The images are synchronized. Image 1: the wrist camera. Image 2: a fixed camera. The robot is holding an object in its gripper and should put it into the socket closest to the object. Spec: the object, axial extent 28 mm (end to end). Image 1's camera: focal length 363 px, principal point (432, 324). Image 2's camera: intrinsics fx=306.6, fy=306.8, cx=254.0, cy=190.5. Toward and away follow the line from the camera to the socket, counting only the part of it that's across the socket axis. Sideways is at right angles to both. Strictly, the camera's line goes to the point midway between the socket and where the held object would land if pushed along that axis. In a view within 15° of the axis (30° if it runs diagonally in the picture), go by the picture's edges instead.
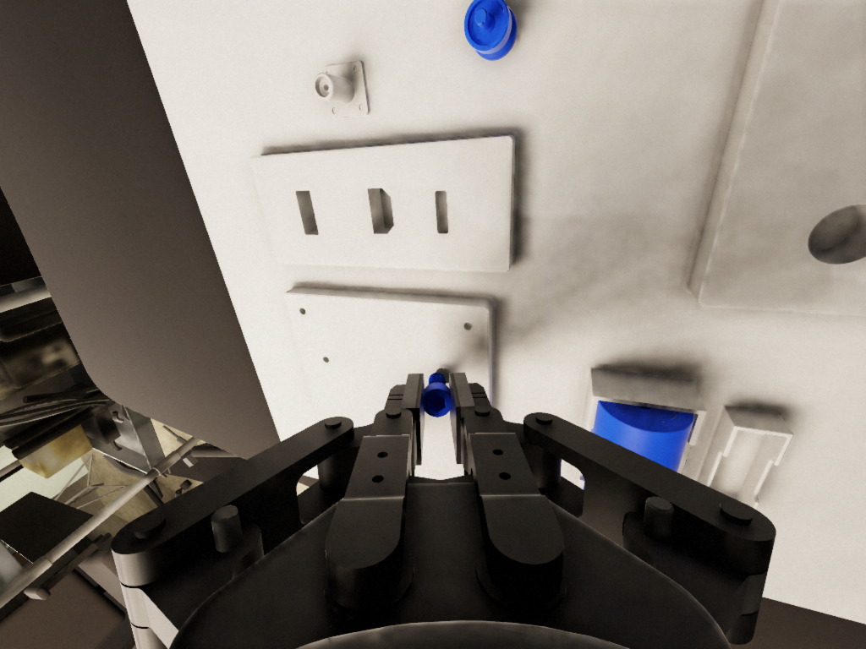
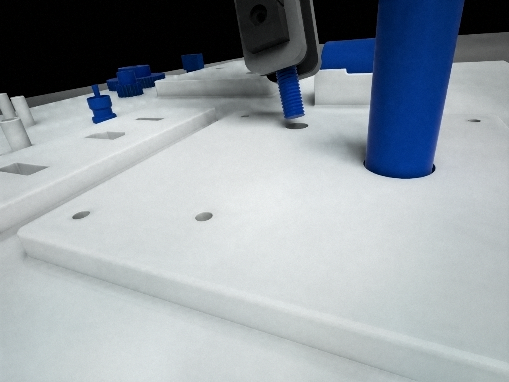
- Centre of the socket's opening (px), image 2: (296, 125)
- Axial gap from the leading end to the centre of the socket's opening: 4.1 mm
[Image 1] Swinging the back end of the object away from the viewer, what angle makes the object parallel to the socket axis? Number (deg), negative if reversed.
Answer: +22.7
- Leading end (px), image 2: (294, 116)
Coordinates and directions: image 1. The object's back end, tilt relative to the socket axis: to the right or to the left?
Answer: Right
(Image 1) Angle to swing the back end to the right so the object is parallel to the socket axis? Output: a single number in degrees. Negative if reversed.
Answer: -9.9
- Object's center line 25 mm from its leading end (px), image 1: (437, 400)
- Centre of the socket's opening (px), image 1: (443, 375)
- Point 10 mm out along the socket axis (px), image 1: (437, 387)
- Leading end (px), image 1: (437, 379)
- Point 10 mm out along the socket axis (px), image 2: (296, 100)
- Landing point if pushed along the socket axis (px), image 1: (439, 375)
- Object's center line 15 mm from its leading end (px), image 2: (287, 78)
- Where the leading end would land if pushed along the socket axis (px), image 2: (294, 127)
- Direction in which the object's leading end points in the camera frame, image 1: [0.01, -0.20, 0.98]
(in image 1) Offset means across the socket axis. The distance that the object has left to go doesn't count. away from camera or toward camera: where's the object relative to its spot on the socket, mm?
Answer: away from camera, 1.0 mm
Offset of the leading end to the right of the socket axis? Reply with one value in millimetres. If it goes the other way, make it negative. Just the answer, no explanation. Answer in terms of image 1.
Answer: -2.0
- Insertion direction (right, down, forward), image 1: [0.32, -0.45, 0.83]
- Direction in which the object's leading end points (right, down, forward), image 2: [0.19, 0.98, 0.05]
